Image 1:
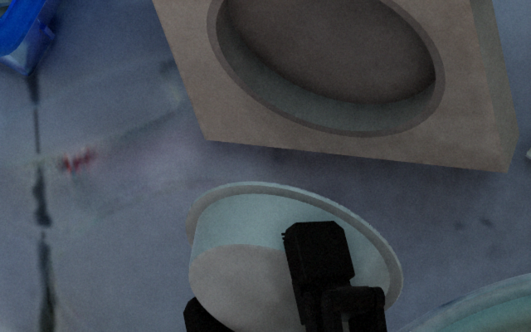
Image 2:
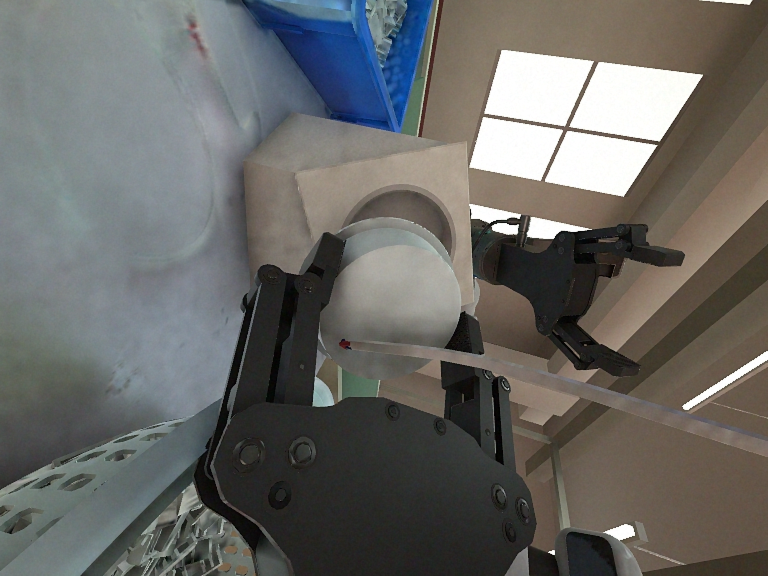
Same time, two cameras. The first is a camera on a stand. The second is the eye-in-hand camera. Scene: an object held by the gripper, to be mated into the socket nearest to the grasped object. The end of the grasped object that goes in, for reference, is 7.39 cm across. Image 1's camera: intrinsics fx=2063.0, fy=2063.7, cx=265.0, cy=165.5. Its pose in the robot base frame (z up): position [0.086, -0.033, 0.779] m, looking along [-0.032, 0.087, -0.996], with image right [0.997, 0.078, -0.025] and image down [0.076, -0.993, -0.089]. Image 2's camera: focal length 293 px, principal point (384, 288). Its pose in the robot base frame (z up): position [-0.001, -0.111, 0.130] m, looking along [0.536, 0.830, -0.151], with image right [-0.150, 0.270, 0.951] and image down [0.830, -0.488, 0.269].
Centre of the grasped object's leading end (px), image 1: (294, 250)
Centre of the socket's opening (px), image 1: (324, 55)
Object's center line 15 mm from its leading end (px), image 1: (280, 288)
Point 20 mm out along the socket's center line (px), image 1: (305, 100)
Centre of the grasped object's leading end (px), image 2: (381, 298)
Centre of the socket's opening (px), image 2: (400, 250)
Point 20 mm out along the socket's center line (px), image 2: (411, 258)
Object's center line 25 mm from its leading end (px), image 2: (399, 323)
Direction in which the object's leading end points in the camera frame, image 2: [-0.28, -0.35, 0.89]
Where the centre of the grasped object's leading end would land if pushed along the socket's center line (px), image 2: (355, 264)
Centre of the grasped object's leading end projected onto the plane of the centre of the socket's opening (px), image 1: (347, 116)
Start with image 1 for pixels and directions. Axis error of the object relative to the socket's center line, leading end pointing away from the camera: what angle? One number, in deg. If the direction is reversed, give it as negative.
-0.3
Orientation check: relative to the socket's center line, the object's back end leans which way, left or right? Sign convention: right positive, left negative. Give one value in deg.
0.8
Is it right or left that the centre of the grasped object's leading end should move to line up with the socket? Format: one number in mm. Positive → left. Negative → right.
14.8
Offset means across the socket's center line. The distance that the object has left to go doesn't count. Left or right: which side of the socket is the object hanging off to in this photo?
right
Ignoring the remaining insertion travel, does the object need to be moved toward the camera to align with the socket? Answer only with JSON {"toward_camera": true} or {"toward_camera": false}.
{"toward_camera": true}
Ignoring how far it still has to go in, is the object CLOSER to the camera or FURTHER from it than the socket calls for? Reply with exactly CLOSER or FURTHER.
FURTHER
